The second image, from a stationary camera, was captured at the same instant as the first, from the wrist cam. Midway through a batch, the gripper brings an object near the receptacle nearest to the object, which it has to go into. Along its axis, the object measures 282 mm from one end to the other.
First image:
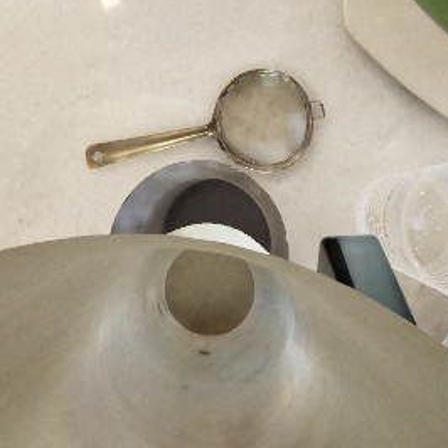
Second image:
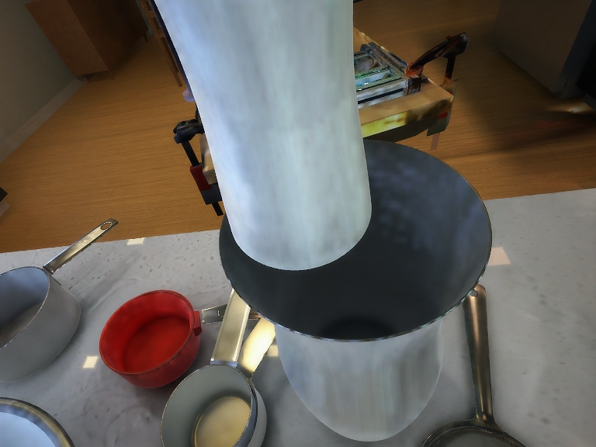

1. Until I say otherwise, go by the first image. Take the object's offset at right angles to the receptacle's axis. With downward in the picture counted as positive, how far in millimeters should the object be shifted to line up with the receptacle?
-11.4 mm
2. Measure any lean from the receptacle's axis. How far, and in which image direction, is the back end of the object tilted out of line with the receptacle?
4° to the right
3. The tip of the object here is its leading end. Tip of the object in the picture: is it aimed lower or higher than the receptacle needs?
lower
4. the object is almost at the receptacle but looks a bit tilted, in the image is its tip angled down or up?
its tip is angled down.
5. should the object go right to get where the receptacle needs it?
no
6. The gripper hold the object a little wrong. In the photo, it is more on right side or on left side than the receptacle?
Right side
